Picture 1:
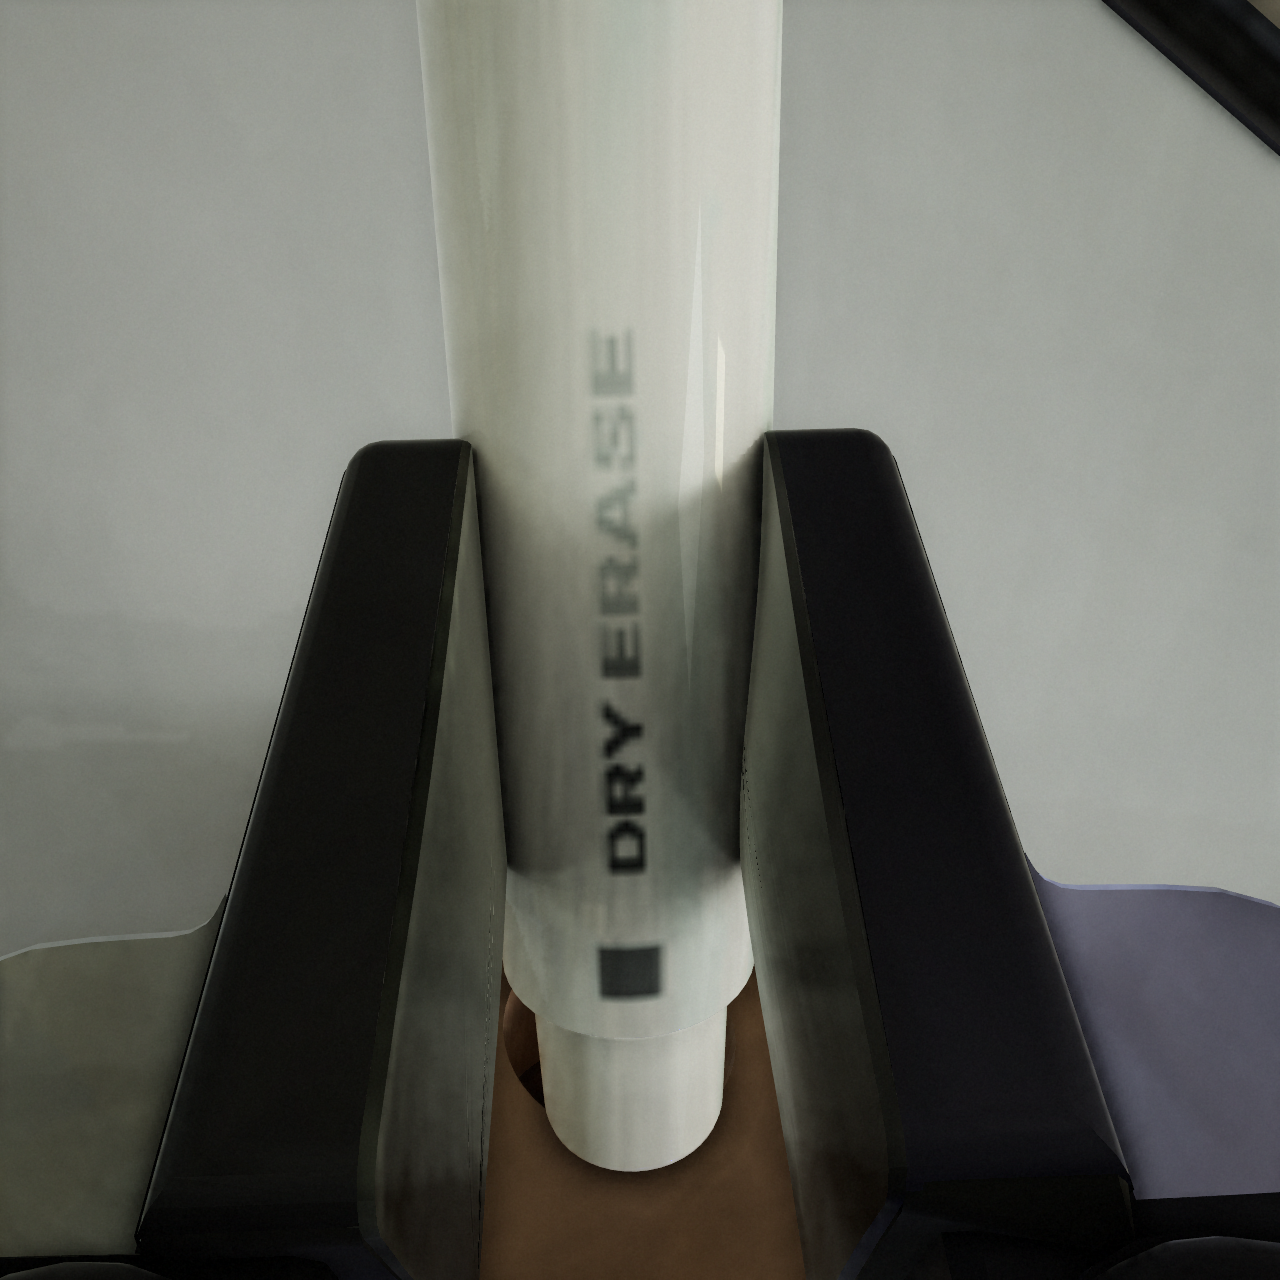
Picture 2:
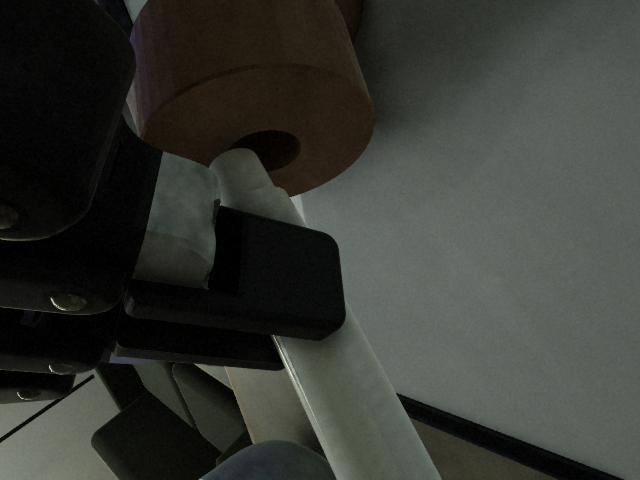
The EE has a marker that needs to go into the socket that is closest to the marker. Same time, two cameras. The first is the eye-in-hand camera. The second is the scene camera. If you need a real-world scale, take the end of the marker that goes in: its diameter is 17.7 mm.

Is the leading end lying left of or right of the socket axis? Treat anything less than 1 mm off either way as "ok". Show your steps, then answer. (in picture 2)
Leading end at (232, 163), socket at (264, 153)
Gap along the axis ≈ 4.2 mm
Pushed straight in, it lands at (229, 149)
Its miss has a component of 33.9 px left
Scale that way ≈ 3.83 px/mm
Offset = 33.9 / 3.83 = 8.9 mm
Answer: Left
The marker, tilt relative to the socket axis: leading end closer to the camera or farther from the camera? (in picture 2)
Farther
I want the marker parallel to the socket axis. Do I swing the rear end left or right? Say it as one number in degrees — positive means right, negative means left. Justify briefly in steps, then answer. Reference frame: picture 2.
Leading end at (232, 163)
50 mm back along its center line: (322, 344)
If it were straight, that would be at (268, 365)
The difference has a component of 56.3 px right
At about 4.72 px/mm, that's 56.3 / 4.72 = 11.9 mm
Its rear end leans asin(11.9 / 50) = 14° that way, so its leading end points left
Answer: -14
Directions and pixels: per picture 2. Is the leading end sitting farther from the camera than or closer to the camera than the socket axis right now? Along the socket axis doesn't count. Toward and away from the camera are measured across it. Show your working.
Picture 2: leading end at (232, 163), socket at (264, 153)
Picture 1: leading end at (633, 1102), socket at (620, 1024)
Let g be the gap along the axis, d the offset away from picture 2's camera, and s the offset to the right in picture 2
s ≈ -8.8 mm
In picture 2 it looks 1.0 mm out along the axis: 0.84 g + 0.53 d + 0.03 s = 1.0
In picture 1 it looks 2.1 mm across the axis (right is positive): 0.79 d - 0.62 s = 2.1
Solving: g = 4.2 mm, d = -4.2 mm
Answer: Closer
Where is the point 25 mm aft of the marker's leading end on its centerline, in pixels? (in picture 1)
(625, 810)
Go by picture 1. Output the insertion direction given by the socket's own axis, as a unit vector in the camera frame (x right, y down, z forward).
[-0.13, 0.85, 0.51]
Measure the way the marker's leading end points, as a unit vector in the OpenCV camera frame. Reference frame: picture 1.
[0.02, 0.94, 0.34]
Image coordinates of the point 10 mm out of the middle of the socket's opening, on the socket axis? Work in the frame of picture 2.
(271, 185)
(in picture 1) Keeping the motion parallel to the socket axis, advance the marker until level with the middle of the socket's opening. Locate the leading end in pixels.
(626, 1135)
